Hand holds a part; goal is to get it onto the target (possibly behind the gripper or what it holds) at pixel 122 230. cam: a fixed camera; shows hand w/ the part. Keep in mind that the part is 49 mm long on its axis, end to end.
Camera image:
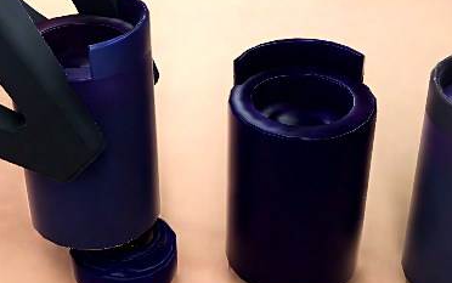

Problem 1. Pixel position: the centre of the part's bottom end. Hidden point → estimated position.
(95, 209)
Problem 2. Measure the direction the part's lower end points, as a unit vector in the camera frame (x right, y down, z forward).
[0.10, 0.84, 0.53]
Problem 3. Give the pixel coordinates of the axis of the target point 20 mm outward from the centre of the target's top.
(117, 160)
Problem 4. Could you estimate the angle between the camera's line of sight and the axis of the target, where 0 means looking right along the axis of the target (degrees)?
50°
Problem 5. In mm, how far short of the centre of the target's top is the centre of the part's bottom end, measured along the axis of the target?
3.5 mm
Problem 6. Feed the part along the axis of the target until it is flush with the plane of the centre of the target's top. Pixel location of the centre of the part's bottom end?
(96, 221)
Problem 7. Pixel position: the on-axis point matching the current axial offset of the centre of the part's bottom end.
(121, 219)
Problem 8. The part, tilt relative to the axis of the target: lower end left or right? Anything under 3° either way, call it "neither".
neither
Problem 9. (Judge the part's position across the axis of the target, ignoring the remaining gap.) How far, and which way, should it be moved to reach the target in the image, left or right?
5.8 mm right
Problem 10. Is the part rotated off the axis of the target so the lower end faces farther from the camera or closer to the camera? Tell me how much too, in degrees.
Closer, 1°
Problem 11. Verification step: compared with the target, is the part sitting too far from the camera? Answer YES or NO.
YES
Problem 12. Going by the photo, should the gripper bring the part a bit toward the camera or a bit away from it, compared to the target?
A bit toward the camera, 4.1 mm.
